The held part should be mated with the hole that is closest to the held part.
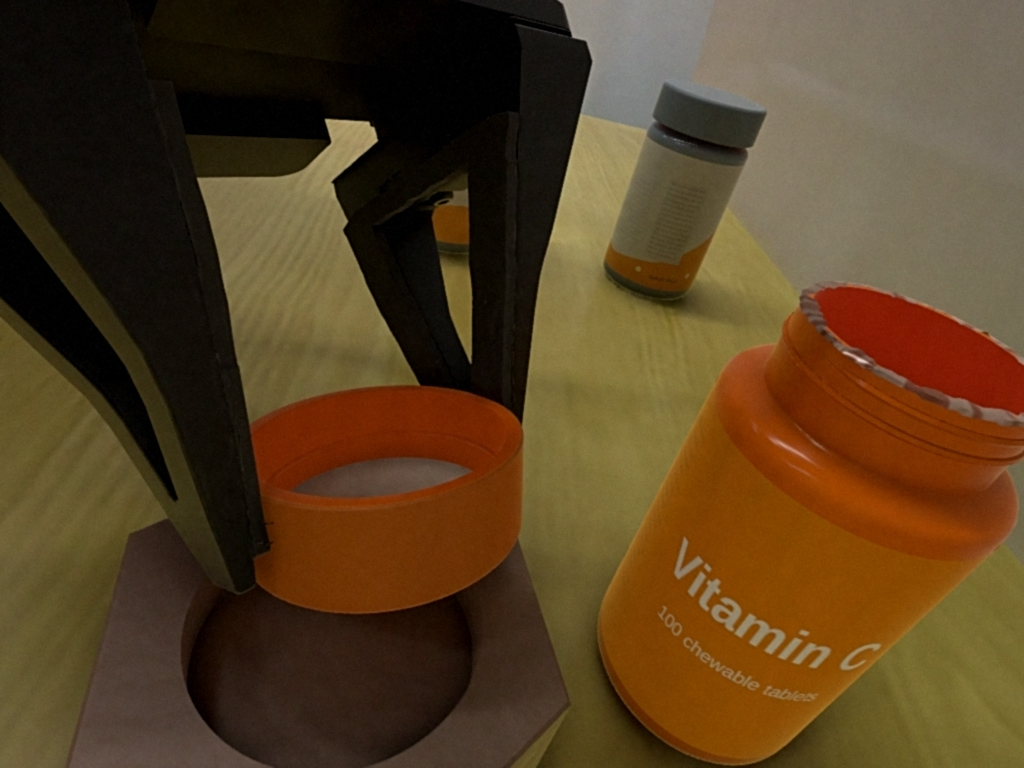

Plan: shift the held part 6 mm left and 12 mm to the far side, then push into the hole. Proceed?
Not yet. That move goes the wrong way. Swing the held part's back end 10 degrees right and 18 degrees to the near side, pivoting on its lower end. Move the held part 6 mm left and 12 mm to the near side. Then push it straight in.

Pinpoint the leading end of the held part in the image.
(387, 524)

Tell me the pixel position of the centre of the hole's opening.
(342, 614)

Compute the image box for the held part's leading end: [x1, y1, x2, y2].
[242, 463, 520, 617]

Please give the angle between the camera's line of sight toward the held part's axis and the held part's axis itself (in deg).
58 degrees

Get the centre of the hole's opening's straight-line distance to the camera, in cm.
11.9 cm

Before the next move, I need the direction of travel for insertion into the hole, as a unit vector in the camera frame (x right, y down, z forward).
[-0.22, 0.79, 0.58]

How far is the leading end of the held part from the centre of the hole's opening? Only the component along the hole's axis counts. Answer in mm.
11 mm

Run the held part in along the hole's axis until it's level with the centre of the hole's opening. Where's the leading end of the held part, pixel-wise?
(382, 559)
